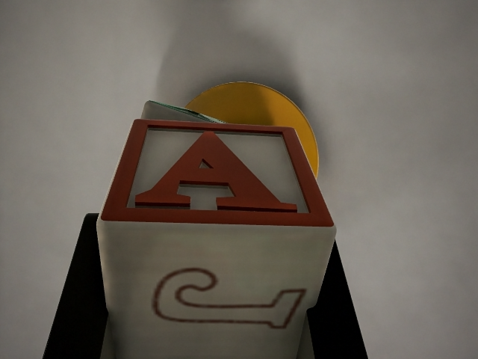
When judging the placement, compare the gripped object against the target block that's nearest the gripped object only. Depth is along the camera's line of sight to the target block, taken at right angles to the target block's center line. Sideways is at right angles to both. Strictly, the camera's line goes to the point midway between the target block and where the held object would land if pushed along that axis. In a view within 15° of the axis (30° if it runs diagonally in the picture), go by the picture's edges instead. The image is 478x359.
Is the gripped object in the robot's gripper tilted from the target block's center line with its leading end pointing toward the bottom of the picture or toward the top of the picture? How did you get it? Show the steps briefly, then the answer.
Leading end at [211, 188]
30 mm back along its center line: [214, 308]
If it were straight, that would be at [161, 218]
The difference has a component of 107.7 px toward the bottom of the picture
At about 7.3 px/mm, that's 107.7 / 7.3 = 14.8 mm
Its tail end leans asin(14.8 / 30) = 30° that way, so its leading end points toward the top of the picture
Final answer: up
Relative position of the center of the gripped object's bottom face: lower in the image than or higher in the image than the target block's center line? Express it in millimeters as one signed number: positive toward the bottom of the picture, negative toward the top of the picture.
3.9
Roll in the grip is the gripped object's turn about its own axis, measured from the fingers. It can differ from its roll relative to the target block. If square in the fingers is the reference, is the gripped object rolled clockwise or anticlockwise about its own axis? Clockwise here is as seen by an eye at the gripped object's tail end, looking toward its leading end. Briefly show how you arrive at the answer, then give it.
Across its leading end, its midline runs from [135, 186] to [284, 191]
Square in the fingers, that would run from [135, 188] to [284, 189]
So it's rolled about 2° clockwise
Final answer: clockwise
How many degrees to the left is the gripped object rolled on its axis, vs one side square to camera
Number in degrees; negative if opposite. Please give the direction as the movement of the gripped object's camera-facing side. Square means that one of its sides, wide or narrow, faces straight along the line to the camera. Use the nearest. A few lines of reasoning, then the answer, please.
Across its leading end, its midline runs from [135, 186] to [284, 191]
Square to the camera, that would run from [136, 190] to [284, 187]
So it's rolled about 4° to the right
Final answer: -4
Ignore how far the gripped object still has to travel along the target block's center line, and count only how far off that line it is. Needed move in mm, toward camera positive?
-7.9 mm
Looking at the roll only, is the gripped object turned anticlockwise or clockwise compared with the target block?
anticlockwise
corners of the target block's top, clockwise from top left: [144, 98], [267, 140], [224, 264], [108, 219]
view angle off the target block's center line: 18 degrees
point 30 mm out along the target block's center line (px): [132, 202]
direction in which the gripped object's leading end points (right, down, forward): [-0.07, -0.54, 0.84]
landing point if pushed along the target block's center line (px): [221, 182]
